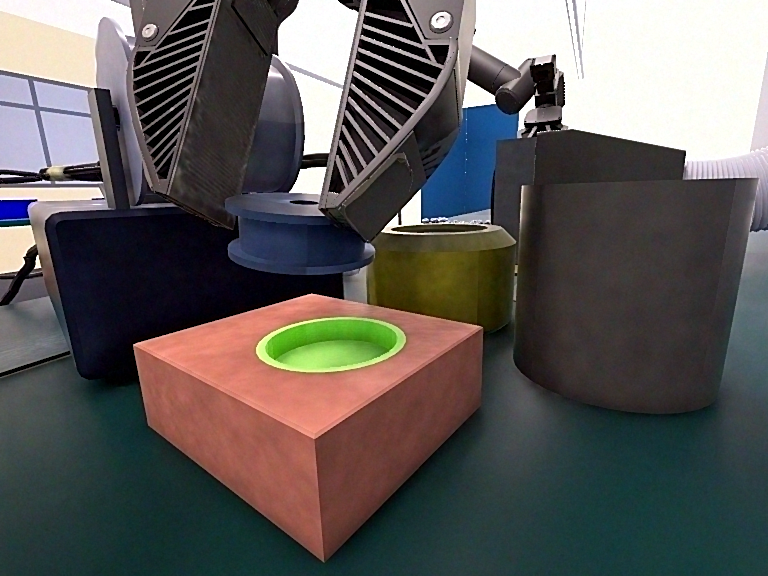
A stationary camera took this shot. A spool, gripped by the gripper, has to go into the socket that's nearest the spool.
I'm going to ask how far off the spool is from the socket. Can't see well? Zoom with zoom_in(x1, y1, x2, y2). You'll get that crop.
zoom_in(110, 100, 470, 460)
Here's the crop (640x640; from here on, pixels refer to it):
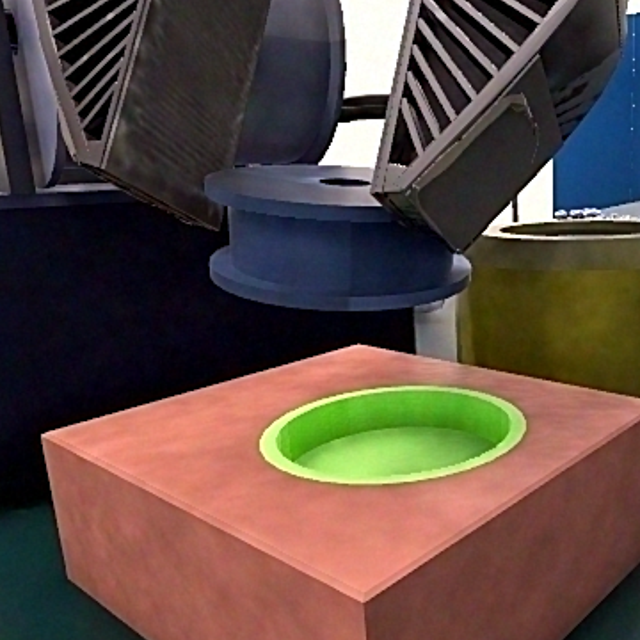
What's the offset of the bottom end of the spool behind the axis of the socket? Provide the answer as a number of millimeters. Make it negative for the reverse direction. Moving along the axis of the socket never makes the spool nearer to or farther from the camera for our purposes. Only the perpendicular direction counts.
-10
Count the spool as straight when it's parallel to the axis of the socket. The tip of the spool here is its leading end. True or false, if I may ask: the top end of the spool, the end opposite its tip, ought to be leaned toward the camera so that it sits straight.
False
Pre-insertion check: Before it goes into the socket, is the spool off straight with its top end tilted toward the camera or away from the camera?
Its top end is tilted 7° toward the camera.
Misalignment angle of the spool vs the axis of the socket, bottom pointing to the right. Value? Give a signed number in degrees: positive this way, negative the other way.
-5
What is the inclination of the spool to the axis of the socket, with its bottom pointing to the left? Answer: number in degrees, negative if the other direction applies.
5
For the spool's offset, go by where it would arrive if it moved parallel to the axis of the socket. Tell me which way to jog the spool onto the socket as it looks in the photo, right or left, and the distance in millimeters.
Right, 7 millimeters
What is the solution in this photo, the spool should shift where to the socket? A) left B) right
B
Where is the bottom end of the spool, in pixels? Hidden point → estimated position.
[345, 271]
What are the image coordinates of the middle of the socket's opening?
[395, 426]
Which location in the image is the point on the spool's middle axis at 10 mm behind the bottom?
[345, 209]
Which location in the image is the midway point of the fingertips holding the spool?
[314, 235]
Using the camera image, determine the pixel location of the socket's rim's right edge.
[509, 416]
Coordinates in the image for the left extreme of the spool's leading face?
[212, 268]
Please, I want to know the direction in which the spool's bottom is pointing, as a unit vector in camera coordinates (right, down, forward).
[-0.07, 0.94, 0.34]
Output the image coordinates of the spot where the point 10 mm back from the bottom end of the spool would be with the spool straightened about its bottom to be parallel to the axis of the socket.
[340, 208]
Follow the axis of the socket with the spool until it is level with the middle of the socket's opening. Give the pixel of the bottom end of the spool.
[359, 450]
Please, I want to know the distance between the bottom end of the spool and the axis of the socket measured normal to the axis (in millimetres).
12
